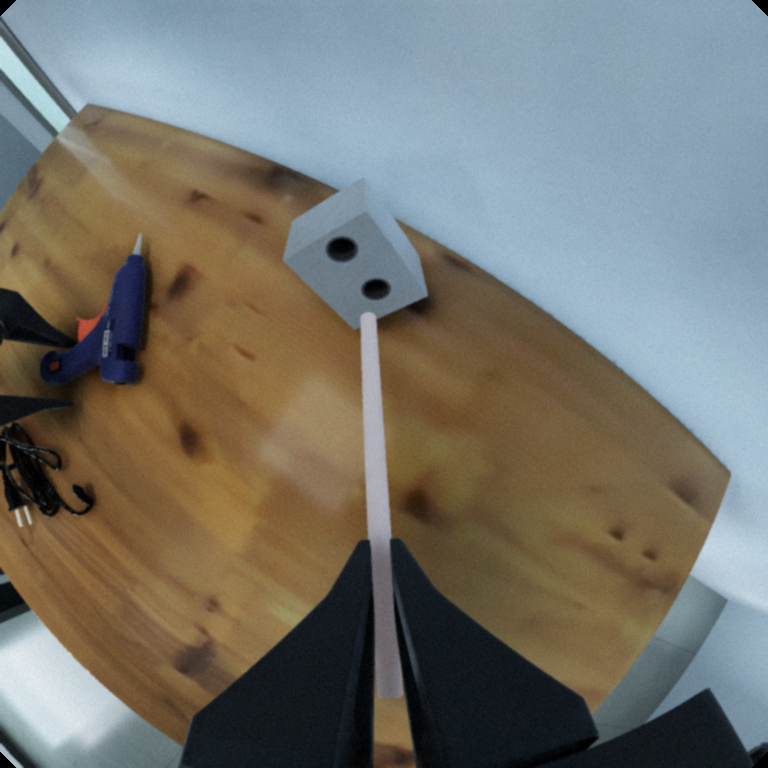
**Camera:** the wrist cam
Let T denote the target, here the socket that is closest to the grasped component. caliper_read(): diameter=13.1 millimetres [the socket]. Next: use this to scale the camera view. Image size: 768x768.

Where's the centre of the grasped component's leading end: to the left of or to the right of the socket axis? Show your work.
Leading end at (368, 317), socket at (376, 289)
Gap along the axis ≈ 27.6 mm
Pushed straight in, it lands at (366, 279)
Its miss has a component of 9.1 px to the left
Scale that way ≈ 1.92 px/mm
Offset = 9.1 / 1.92 = 4.7 mm
Answer: Left

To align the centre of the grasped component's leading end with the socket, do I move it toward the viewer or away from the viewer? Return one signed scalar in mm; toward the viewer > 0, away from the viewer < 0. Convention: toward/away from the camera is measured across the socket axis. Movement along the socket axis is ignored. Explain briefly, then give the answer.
Leading end at (368, 317), socket at (376, 289)
Gap along the axis ≈ 27.6 mm
Pushed straight in, it lands at (366, 279)
Its miss has a component of 10.7 px toward the viewer
Scale that way ≈ 1.44 px/mm
Offset = 10.7 / 1.44 = 7.4 mm
Answer: -7.4

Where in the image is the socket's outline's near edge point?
(375, 280)

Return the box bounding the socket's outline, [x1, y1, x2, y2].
[363, 280, 388, 298]

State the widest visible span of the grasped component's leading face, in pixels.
15

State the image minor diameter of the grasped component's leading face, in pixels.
11

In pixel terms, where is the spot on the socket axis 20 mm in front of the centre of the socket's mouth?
(378, 316)

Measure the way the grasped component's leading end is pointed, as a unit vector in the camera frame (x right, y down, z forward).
[-0.06, -0.79, 0.61]

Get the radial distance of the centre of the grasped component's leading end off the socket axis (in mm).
8.8
